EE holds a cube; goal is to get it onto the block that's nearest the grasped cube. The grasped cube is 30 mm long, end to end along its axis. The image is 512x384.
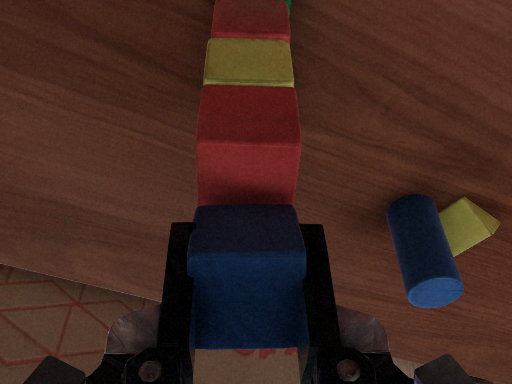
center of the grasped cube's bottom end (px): [245, 245]
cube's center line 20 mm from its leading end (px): [245, 281]
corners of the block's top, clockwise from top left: [193, 142], [302, 146], [283, 274], [200, 273]
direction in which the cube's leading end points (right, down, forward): [-0.03, -0.39, 0.92]
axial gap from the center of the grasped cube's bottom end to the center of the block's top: 8 mm
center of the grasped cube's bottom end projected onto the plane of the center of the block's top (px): [245, 226]
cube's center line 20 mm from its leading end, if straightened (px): [244, 301]
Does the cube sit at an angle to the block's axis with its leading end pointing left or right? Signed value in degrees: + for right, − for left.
-1
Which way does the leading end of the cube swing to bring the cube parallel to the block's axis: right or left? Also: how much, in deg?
1° right
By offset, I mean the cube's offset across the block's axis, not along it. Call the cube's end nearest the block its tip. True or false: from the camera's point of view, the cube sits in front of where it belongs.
False
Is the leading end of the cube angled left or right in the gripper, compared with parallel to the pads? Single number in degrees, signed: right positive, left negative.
0
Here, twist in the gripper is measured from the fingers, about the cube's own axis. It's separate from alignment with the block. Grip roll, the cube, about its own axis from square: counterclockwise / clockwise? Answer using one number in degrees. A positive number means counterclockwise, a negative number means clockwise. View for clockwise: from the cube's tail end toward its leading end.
1
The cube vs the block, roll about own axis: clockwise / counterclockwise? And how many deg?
2° counterclockwise
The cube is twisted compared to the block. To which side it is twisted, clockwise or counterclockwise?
Counterclockwise
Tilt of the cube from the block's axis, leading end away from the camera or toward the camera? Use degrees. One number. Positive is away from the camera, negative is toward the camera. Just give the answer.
22
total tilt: 22°
